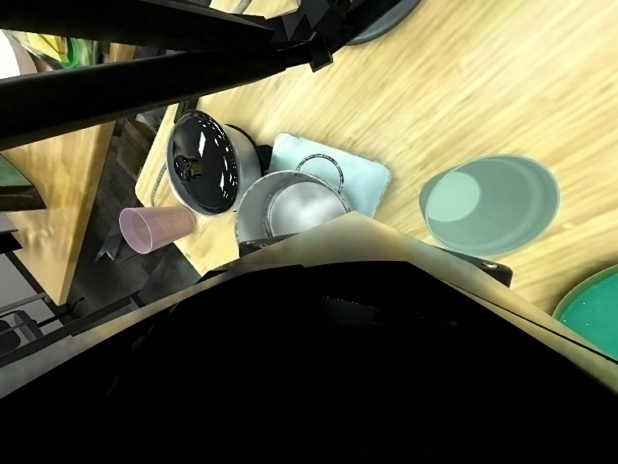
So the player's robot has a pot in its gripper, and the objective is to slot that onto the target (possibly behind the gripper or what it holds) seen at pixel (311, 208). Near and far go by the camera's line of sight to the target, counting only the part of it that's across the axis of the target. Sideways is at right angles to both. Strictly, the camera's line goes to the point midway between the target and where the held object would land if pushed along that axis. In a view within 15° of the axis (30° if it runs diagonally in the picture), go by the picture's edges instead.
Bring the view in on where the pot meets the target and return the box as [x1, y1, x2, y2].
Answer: [160, 30, 490, 360]
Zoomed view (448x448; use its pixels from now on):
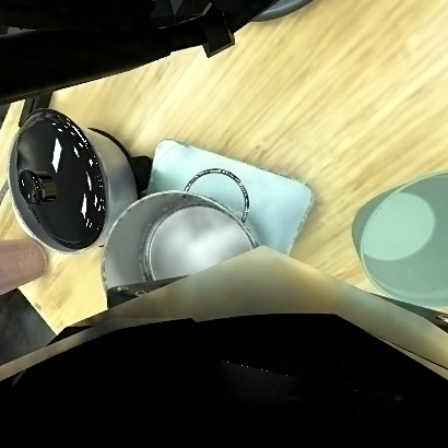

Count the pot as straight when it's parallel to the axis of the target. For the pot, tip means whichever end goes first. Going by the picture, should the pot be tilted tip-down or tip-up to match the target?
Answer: tip-down

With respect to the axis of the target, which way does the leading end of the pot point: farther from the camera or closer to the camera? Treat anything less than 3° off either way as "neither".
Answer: Farther

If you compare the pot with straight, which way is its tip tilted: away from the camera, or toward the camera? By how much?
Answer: Away from the camera, 5 degrees

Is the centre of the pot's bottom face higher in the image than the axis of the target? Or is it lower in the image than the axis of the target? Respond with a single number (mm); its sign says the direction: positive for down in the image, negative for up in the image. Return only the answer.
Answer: +13.2

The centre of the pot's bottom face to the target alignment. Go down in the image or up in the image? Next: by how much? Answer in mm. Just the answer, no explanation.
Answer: Up, 13.2 mm

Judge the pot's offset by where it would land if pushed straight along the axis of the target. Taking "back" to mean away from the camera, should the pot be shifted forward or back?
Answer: forward

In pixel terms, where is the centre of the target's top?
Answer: (205, 242)

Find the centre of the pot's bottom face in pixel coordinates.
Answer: (199, 262)

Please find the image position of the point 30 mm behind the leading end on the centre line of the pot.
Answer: (189, 272)

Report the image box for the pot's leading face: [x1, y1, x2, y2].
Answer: [146, 201, 258, 315]

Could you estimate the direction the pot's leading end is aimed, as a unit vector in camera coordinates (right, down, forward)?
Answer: [0.25, -0.29, 0.92]

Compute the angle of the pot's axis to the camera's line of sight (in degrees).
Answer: 21°

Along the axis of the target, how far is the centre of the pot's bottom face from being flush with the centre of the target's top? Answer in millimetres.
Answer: Unclear at this size: about 4 to 29 mm. A closer look would help.

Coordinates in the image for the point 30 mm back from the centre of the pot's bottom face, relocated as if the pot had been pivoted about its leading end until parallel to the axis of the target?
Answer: (186, 271)

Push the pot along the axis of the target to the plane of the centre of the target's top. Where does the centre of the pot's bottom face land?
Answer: (206, 257)
